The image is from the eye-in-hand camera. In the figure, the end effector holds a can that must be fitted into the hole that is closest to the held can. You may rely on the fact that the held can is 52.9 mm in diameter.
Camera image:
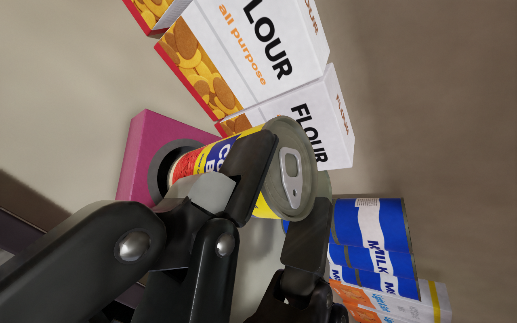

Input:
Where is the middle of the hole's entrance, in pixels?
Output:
[191, 178]
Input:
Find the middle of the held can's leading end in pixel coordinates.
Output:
[199, 181]
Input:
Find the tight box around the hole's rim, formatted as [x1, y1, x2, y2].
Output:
[157, 146, 217, 211]
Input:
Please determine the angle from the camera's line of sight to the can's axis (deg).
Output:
30.2°
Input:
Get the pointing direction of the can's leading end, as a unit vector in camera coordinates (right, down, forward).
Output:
[-0.74, 0.15, 0.66]
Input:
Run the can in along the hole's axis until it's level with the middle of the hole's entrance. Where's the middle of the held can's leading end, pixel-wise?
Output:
[197, 181]
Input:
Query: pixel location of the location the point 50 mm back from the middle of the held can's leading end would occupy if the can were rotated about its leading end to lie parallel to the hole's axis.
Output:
[243, 176]
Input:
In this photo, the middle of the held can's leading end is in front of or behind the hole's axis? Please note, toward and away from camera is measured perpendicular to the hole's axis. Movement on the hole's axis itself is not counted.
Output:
Behind
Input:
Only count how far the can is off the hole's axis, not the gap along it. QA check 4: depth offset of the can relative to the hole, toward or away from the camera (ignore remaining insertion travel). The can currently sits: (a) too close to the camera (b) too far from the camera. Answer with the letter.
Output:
b
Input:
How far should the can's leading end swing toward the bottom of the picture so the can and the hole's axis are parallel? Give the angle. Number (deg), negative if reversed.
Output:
-1.3
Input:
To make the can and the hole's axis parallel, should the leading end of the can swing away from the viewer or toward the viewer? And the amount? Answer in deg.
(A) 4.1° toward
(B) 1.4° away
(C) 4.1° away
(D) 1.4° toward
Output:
A
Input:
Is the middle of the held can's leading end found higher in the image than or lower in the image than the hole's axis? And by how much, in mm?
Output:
Lower, 3.7 mm
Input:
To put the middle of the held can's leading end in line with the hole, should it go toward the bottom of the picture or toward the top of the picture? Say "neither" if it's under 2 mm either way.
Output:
Up
